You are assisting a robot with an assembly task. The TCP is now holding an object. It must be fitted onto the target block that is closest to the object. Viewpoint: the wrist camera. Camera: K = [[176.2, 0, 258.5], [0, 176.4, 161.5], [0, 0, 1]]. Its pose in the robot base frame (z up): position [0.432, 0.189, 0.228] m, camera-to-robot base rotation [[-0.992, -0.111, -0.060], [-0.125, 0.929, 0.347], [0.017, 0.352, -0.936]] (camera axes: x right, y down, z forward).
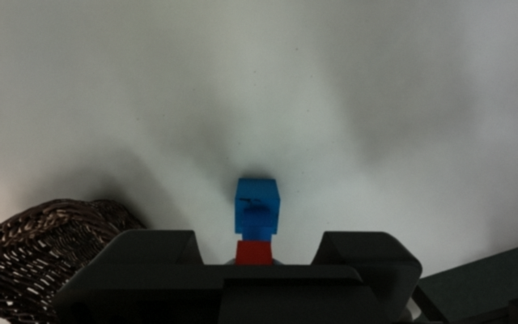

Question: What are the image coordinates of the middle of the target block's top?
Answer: (256, 238)

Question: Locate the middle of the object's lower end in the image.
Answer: (253, 253)

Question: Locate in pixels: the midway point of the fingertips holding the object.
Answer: (251, 263)

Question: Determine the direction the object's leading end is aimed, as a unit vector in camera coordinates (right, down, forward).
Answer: [-0.03, -0.29, 0.96]

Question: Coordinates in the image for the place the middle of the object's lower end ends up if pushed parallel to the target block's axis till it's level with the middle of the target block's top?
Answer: (253, 238)

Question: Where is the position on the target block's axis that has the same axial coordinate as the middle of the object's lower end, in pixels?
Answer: (257, 253)

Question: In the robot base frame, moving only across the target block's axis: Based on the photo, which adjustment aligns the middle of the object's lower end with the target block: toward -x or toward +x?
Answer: -x

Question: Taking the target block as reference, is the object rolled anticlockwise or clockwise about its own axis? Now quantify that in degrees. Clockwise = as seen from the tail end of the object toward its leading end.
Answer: clockwise, 2 deg

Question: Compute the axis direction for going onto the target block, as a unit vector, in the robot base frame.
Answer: [0.00, 0.00, -1.00]

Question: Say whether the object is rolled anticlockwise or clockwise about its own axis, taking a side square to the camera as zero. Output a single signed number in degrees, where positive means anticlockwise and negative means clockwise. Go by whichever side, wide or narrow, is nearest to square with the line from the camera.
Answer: -3

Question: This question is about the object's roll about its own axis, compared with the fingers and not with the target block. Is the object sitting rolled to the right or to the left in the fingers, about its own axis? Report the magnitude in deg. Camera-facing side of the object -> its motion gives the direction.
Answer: right, 2 deg

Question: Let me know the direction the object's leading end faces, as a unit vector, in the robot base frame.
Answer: [0.00, 0.06, -1.00]

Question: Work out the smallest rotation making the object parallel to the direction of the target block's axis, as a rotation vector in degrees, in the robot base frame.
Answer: [-4, 0, 0]

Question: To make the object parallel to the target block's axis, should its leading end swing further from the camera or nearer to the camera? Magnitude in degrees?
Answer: nearer, 4 deg

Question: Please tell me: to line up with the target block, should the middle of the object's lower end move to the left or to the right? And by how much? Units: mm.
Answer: right, 3.4 mm

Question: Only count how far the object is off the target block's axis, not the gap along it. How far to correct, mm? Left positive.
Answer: -3.4 mm

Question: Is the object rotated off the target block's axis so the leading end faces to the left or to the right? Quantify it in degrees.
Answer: left, 1 deg
